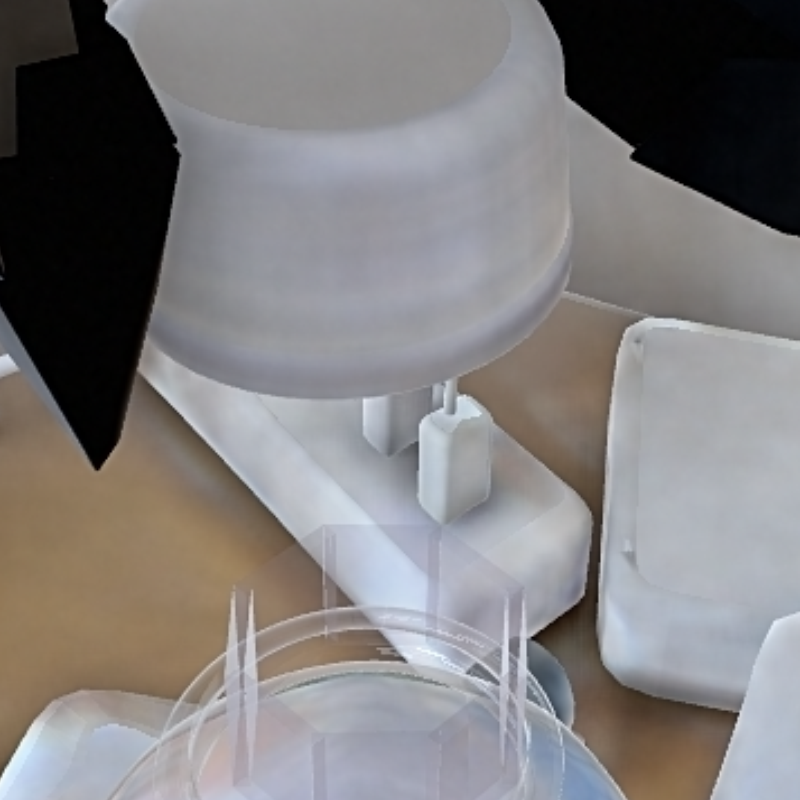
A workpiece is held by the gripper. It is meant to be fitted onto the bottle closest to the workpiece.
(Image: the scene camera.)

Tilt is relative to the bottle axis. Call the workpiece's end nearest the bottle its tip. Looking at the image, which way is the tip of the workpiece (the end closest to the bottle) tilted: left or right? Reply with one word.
right
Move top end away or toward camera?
toward
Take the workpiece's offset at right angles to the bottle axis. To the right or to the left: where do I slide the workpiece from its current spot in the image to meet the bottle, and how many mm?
To the right, 2 mm
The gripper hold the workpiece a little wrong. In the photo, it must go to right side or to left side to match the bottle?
Right side
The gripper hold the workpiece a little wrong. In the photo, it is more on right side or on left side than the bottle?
Left side
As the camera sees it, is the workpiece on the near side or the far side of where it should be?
the far side
